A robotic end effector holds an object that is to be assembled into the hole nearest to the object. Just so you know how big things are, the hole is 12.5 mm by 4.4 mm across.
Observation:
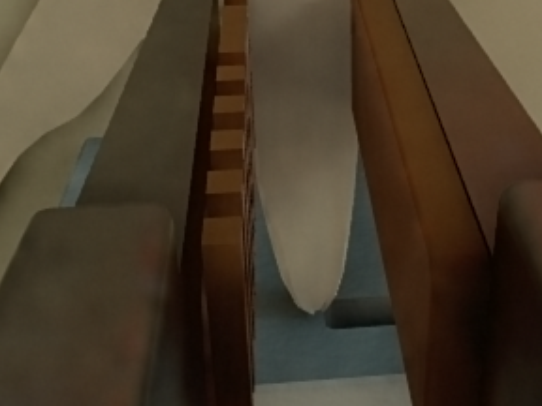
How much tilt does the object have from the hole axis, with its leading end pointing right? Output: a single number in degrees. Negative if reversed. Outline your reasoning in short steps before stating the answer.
Leading end at (314, 305)
30 mm back along its center line: (300, 56)
If it were straight, that would be at (303, 57)
The difference has a component of 3.1 px left
At about 10.37 px/mm, that's 3.1 / 10.37 = 0.3 mm
Its rear end leans asin(0.3 / 30) = 1° that way, so its leading end points right
Final answer: 1

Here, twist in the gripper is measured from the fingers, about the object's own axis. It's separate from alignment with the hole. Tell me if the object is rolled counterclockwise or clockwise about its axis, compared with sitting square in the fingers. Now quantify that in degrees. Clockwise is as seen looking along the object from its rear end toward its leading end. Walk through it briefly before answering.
Across its leading end, its midline runs from (295, 311) to (332, 298)
Square in the fingers, that would run from (293, 306) to (334, 303)
So it's rolled about 19° counterclockwise
Final answer: 19° counterclockwise

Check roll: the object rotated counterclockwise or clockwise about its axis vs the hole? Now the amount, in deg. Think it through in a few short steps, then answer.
Across its leading end, its midline runs from (295, 311) to (332, 298)
Matched to the hole, that would run from (293, 306) to (334, 303)
So it's rolled about 19° counterclockwise
Final answer: 19° counterclockwise

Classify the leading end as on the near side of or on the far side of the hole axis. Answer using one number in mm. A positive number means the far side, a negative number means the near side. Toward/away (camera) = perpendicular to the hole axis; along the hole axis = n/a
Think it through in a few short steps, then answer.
Leading end at (314, 305), hole at (381, 310)
Gap along the axis ≈ 0.6 mm
Pushed straight in, it lands at (314, 309)
Its miss has a component of 2.0 px to the far side
Scale that way ≈ 6.77 px/mm
Offset = 2.0 / 6.77 = 0.3 mm
Final answer: 0.3

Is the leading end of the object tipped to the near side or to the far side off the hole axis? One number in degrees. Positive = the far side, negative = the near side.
0
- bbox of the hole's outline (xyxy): [322, 292, 442, 330]
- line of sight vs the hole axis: 47°
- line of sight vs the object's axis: 48°
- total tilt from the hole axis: 1°
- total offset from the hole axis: 7.3 mm
